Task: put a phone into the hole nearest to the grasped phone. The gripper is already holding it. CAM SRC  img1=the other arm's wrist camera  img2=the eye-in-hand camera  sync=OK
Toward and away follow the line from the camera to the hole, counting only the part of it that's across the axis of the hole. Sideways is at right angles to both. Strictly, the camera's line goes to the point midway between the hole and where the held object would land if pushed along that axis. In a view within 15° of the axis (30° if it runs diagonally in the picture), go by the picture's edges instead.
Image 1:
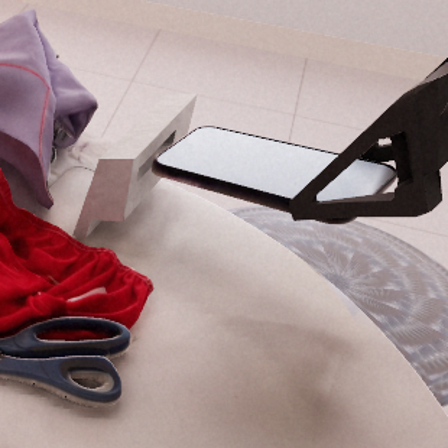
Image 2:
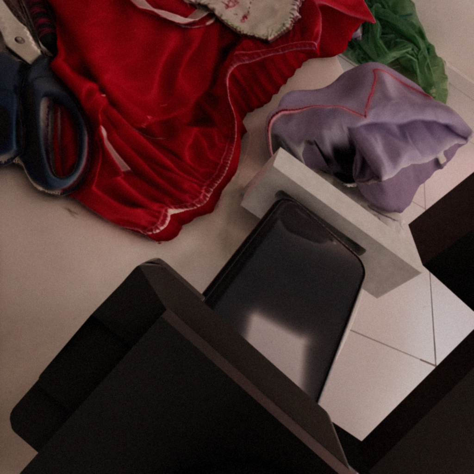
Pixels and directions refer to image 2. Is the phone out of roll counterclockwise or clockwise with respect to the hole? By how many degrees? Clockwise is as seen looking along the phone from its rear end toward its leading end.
counterclockwise, 0.4°

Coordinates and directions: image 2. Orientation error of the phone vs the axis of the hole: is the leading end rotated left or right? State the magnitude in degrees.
right, 13.1°

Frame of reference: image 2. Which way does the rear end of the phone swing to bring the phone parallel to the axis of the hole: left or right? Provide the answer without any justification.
right
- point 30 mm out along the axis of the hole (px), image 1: (193, 155)
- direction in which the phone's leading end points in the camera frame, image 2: [0.48, -0.58, 0.66]
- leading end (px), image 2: (324, 230)
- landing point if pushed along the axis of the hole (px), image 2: (326, 221)

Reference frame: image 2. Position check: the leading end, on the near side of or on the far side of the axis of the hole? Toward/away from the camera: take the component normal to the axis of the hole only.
near side
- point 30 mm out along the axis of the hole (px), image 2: (316, 250)
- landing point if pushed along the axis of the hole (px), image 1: (158, 147)
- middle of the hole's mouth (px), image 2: (320, 224)

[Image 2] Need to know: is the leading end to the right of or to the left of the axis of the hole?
right

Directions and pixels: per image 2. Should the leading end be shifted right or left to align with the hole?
left

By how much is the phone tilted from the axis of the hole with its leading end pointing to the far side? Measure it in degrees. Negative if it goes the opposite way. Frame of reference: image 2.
-0.3
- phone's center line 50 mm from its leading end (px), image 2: (299, 275)
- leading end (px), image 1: (172, 147)
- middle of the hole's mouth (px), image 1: (156, 155)

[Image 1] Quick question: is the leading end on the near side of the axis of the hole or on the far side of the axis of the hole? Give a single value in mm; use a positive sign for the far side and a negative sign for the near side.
-1

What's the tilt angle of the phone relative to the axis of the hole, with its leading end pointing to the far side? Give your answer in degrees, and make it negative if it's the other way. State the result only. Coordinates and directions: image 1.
+7.8

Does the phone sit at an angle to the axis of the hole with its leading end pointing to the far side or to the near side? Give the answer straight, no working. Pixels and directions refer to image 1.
far side
